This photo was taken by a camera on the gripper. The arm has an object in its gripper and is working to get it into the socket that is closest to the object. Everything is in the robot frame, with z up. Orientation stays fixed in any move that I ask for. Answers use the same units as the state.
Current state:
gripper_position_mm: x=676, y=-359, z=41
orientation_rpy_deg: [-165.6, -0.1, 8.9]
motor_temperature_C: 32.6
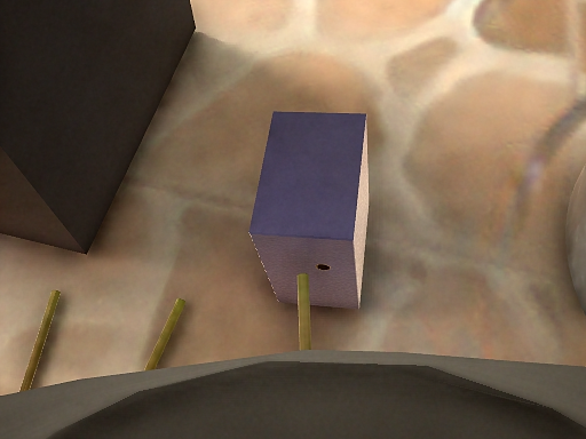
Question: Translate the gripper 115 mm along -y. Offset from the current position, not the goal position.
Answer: x=0, y=-115, z=0
